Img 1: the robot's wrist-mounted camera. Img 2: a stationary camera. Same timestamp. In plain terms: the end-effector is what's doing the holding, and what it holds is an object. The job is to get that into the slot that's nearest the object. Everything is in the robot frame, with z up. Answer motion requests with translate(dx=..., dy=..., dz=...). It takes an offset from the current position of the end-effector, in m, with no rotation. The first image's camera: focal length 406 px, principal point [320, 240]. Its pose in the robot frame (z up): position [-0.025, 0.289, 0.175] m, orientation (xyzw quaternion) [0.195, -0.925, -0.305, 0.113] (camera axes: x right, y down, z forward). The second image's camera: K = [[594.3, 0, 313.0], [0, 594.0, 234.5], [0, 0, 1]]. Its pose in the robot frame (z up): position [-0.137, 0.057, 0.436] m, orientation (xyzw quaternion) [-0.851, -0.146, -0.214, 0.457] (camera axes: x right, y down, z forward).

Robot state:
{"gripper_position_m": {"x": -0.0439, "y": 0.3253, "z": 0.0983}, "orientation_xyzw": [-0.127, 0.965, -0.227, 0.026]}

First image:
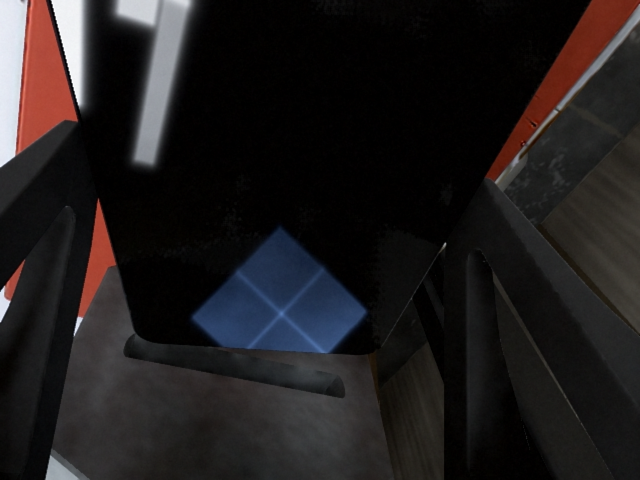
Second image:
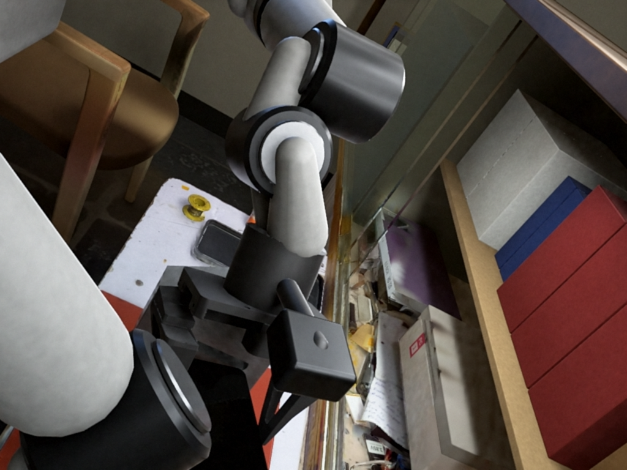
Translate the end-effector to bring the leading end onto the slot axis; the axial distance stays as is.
translate(dx=0.0001, dy=0.0000, dz=-0.0020)
